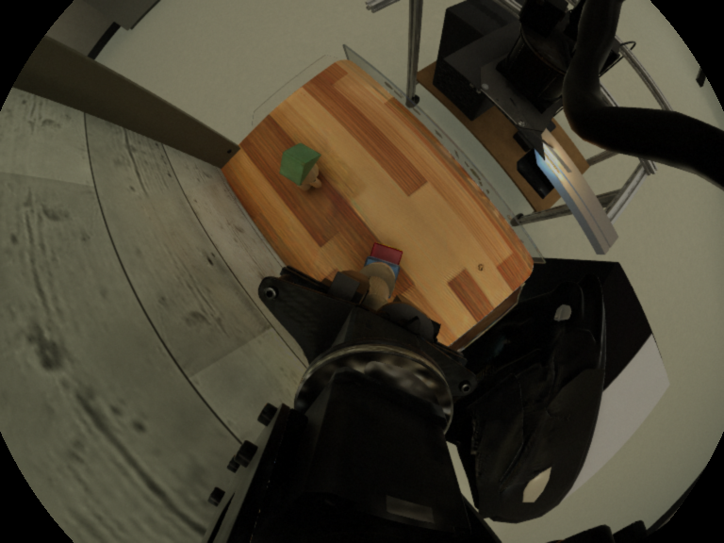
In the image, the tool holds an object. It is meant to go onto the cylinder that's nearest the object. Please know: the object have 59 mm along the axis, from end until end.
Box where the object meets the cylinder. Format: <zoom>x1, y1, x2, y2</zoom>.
<zoom>320, 240, 420, 340</zoom>
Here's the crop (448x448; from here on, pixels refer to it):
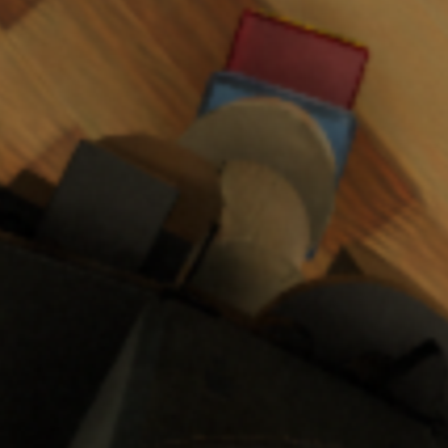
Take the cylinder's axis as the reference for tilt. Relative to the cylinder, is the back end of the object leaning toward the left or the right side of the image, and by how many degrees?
Toward the right side, 4.7 degrees
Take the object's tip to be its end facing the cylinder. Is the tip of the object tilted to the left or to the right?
The tip is tilted to the left.
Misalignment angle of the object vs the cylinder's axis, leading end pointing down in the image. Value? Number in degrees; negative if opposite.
-4.3
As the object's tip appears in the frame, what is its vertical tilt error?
Tip tilted up
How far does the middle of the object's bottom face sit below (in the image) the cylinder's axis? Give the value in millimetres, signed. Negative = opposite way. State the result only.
7
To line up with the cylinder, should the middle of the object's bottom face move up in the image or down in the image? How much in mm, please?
Up, 7 mm
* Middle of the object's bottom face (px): (235, 232)
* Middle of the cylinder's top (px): (248, 189)
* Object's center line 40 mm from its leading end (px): (235, 297)
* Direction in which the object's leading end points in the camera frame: [0.04, -0.14, 0.99]
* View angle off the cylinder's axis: 7.5 degrees
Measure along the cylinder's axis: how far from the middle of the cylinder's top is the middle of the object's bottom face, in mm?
Can't tell exactly when looking along the axis: roughly 0 to 15 mm. A side view would help.
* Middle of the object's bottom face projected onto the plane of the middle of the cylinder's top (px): (237, 229)
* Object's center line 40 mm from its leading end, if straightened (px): (210, 275)
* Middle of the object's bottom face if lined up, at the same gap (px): (247, 191)
